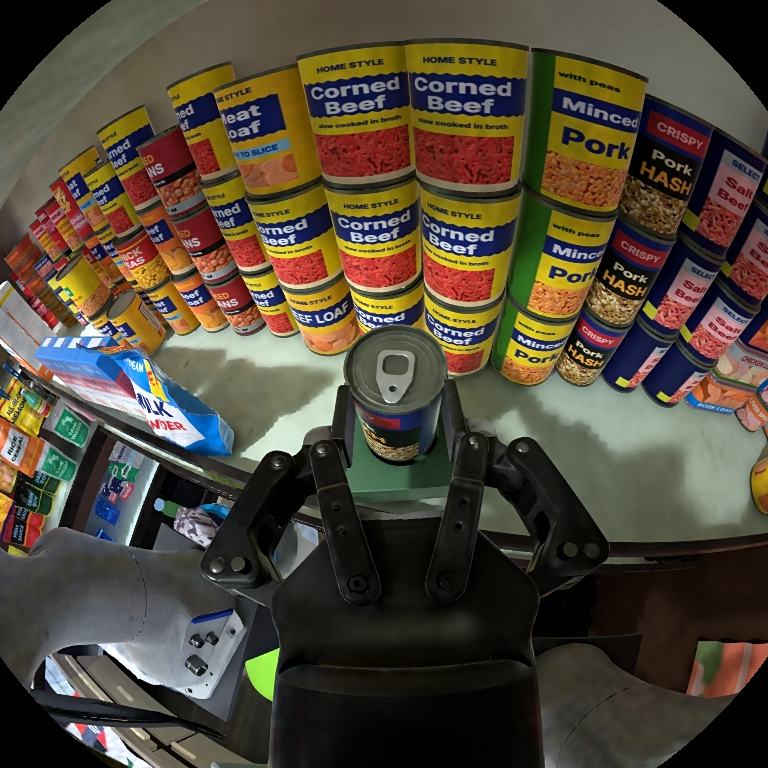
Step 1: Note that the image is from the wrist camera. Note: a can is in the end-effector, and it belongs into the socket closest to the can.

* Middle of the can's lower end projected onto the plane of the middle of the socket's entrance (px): (400, 430)
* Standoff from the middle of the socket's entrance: 7.3 mm
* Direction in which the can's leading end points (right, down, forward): [0.07, 0.49, 0.87]
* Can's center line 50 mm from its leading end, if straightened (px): (392, 390)
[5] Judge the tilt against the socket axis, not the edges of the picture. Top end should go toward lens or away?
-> away
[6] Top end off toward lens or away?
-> toward
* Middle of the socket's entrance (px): (401, 430)
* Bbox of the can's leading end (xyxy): [363, 393, 436, 461]
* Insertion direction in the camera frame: [0.13, 0.53, 0.84]
